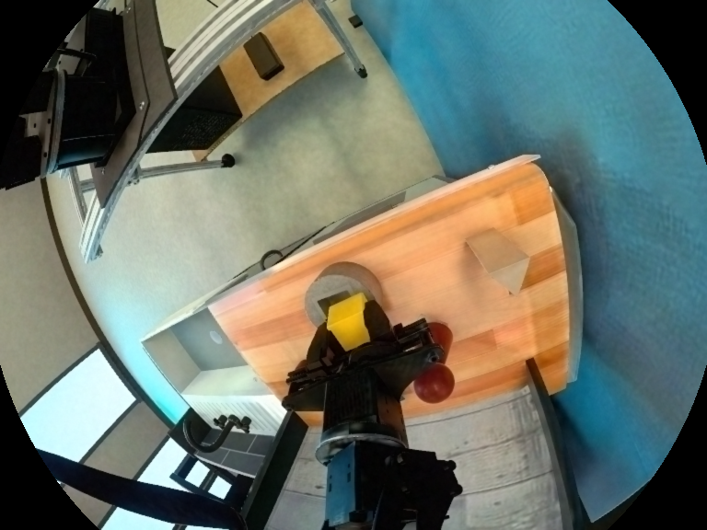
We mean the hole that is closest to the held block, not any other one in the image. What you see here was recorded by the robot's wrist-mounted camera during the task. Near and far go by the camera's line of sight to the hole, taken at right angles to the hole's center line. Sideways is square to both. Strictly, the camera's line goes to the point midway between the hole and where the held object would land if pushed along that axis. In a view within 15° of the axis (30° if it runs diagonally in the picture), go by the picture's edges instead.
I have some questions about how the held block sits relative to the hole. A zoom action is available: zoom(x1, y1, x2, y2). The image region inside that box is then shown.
zoom(290, 240, 420, 370)
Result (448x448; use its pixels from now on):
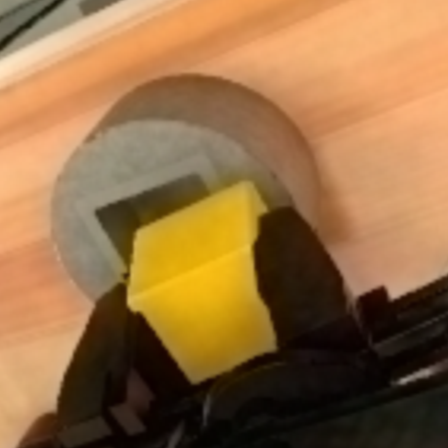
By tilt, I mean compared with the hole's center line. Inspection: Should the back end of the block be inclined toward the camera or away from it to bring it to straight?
The back end should be inclined 6.0° away from the camera.
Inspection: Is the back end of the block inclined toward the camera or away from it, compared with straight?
The back end is inclined 6.0° toward the camera.
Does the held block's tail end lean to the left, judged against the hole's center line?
no
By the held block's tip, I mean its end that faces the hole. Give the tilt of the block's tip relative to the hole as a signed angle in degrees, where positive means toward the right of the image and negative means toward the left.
-11.9°
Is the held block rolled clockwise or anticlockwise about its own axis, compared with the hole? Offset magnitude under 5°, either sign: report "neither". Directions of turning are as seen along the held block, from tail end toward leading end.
neither
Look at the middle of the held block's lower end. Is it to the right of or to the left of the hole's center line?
right
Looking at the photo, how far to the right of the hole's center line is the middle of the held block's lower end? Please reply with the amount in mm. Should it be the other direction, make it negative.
+11
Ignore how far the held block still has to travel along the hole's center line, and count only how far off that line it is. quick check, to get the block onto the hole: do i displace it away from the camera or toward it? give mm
away from the camera, 7 mm
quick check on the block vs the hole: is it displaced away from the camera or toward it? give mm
toward the camera, 7 mm
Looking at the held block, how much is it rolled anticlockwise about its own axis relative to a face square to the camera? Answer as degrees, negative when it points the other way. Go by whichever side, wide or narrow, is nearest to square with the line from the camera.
+26.2
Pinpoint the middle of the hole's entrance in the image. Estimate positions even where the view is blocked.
x=173, y=242
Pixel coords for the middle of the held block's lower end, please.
x=220, y=252
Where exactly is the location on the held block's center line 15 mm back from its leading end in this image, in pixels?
x=221, y=288
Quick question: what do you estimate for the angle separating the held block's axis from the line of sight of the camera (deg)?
32.0°
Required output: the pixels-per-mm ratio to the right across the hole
4.1
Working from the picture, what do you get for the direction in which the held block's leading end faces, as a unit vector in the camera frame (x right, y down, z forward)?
[-0.01, -0.36, 0.93]
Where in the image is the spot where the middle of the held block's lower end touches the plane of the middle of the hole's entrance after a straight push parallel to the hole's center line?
x=225, y=240
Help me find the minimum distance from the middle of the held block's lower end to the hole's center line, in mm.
13 mm
